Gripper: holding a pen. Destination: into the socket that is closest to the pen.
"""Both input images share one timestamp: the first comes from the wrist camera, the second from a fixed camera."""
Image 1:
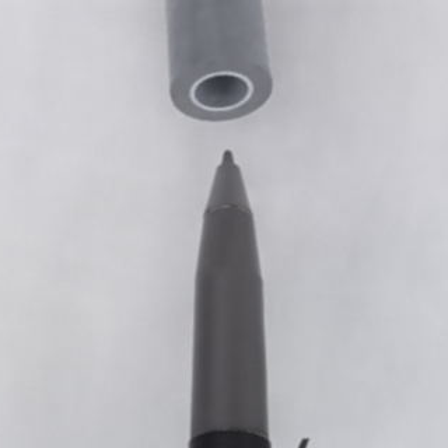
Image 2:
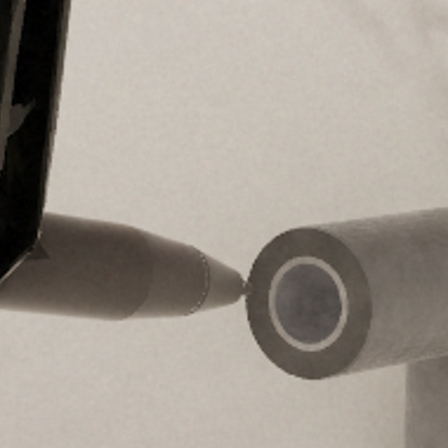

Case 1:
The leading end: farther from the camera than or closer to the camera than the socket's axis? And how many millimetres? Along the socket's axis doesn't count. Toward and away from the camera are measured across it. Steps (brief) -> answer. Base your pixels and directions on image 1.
Image 1: leading end at (227, 150), socket at (221, 92)
Image 2: leading end at (250, 289), socket at (307, 303)
Let g be the gap along the axis, d the offset away from image 1's camera, and s the offset to the right in image 1
s ≈ 0.2 mm
In image 1 it looks 8.0 mm out along the axis: 0.82 g + 0.58 d = 8.0
In image 2 it looks -2.3 mm across the axis (down is positive): 0.86 d + 0.51 s = -2.3
Solving: g = 11.7 mm, d = -2.8 mm
Final answer: closer, 2.8 mm
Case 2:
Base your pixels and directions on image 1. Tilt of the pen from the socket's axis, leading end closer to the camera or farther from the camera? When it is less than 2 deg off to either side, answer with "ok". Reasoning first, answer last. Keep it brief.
If it were straight, the pen would be seen about 59° from end-on
It's seen about 50° from end-on
Its back end leans 59 - 50 = 9° closer to the camera, so its leading end points farther from the camera
Final answer: farther
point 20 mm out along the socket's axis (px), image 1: (232, 211)
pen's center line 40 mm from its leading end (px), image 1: (229, 417)
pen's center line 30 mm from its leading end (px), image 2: (60, 265)
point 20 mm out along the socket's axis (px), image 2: (192, 323)
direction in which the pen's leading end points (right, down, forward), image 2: [0.57, 0.09, 0.82]
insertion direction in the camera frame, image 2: [0.57, -0.08, 0.82]
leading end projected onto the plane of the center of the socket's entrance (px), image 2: (317, 278)
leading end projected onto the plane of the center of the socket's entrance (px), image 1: (221, 80)
